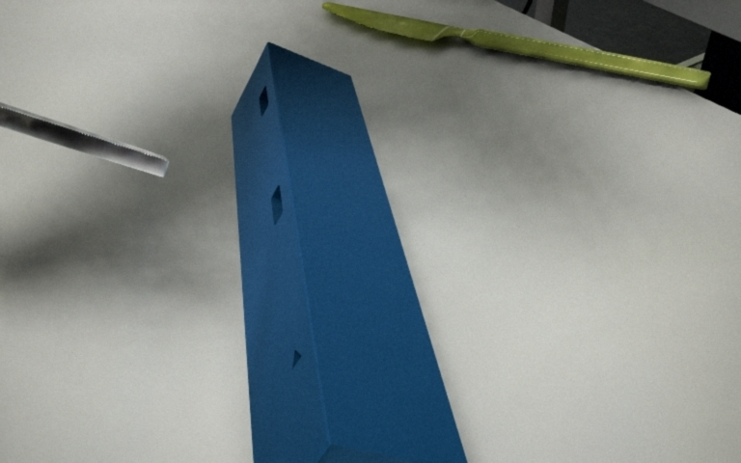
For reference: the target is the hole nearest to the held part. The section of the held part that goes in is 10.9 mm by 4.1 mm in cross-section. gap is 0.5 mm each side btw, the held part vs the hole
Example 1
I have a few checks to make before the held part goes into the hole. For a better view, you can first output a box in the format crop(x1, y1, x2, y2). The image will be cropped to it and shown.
crop(60, 20, 390, 350)
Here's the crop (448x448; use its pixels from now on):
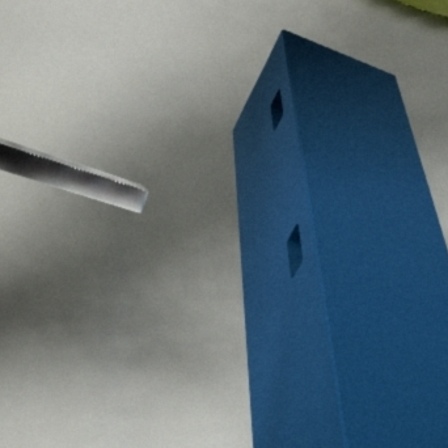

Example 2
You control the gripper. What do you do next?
Turn the held part 27 deg clockwise, as seen from its tail end. Then slide it straight in.
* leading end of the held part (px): [143, 199]
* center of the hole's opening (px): [294, 250]
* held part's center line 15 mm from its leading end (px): [54, 170]
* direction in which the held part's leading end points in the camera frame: [0.87, 0.28, 0.39]
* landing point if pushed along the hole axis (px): [295, 249]
